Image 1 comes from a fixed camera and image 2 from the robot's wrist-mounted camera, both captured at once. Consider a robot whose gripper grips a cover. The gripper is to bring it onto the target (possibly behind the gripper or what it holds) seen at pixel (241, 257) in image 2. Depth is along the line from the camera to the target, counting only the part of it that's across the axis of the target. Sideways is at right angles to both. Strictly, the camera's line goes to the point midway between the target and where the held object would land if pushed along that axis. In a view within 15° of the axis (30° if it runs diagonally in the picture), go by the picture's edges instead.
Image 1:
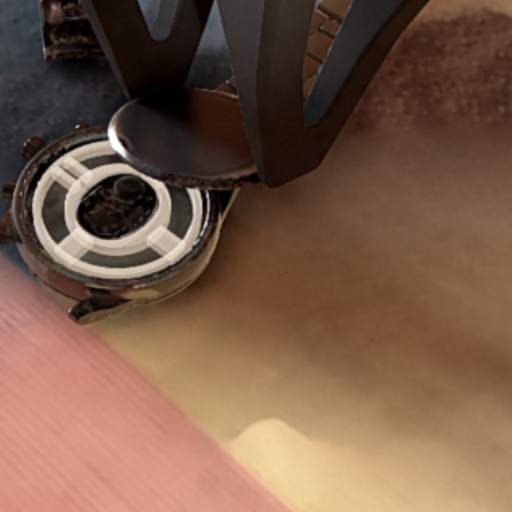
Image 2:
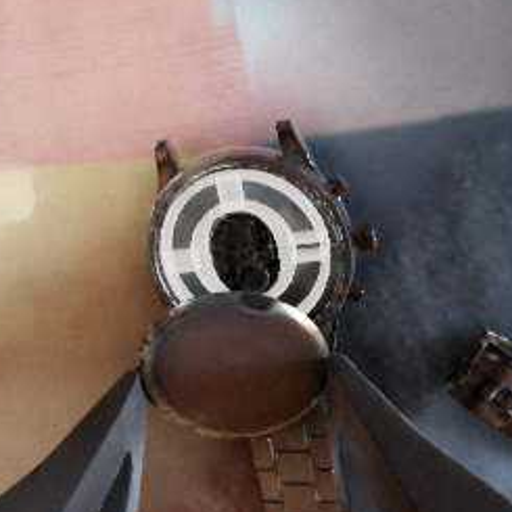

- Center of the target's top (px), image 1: (118, 203)
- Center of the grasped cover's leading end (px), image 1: (199, 140)
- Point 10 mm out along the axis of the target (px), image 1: (118, 173)
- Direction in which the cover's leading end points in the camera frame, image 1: [-0.10, 0.78, 0.61]
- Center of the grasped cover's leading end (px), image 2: (233, 365)
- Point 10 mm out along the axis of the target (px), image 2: (231, 276)
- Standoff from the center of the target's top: 6.4 mm
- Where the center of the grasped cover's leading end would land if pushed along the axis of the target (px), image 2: (239, 349)
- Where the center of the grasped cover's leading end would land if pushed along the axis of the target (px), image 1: (197, 159)

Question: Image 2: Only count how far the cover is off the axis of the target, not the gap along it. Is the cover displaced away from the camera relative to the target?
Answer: Yes

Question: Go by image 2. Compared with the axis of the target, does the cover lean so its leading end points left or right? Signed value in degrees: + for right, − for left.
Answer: -16

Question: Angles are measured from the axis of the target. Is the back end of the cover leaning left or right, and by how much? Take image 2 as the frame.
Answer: Right, 16°

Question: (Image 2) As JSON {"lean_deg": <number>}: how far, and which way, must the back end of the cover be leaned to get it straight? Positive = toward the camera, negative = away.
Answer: {"lean_deg": 7}

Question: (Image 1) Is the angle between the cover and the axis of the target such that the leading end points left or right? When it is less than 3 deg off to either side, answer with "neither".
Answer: neither

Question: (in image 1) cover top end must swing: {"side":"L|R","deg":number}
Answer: {"side":"L","deg":2}
